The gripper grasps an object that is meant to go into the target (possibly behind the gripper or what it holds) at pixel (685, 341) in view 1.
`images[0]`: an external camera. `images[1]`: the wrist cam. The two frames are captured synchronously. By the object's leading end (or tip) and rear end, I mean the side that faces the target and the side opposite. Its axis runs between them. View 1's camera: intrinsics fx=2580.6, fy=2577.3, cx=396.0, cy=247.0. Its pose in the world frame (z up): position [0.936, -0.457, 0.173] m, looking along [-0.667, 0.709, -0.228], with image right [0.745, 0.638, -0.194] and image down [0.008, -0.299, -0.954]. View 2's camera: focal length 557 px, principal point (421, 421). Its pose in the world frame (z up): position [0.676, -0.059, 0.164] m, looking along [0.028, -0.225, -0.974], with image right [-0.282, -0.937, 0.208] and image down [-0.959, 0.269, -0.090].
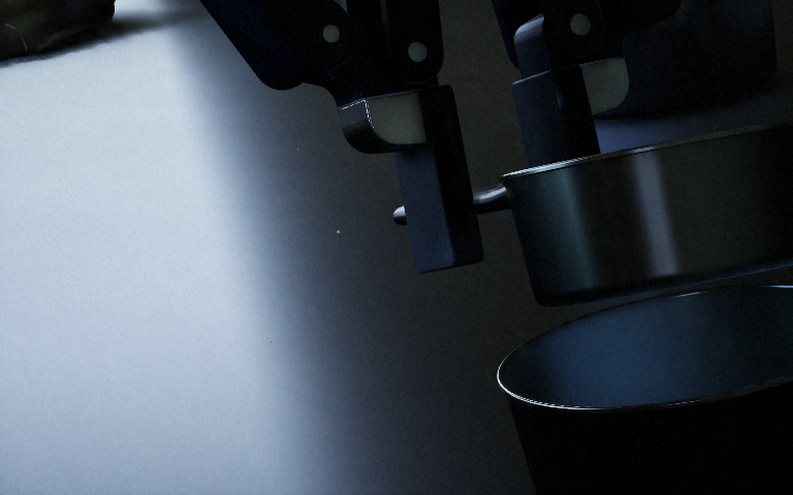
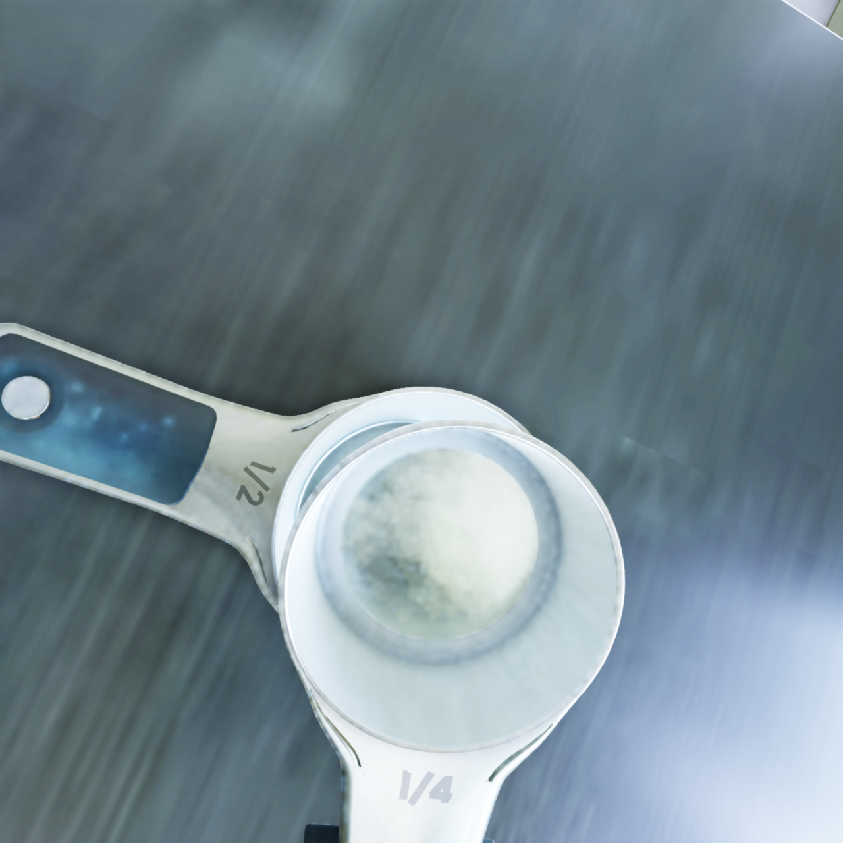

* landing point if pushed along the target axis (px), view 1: (688, 341)
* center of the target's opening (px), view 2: (428, 540)
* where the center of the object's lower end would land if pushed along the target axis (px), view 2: (427, 538)
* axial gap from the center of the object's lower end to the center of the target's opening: 11.4 mm
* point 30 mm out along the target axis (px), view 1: (658, 188)
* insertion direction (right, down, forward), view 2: [-0.21, 0.09, 0.97]
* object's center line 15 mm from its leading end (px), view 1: (663, 205)
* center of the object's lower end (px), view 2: (439, 544)
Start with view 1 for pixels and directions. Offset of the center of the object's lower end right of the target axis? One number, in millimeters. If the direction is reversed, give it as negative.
0.4
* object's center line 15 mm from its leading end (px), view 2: (447, 570)
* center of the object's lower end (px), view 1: (677, 283)
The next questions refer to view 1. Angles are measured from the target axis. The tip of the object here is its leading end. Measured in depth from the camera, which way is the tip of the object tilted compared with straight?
Toward the camera
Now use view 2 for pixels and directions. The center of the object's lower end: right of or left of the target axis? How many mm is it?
0.2 mm left
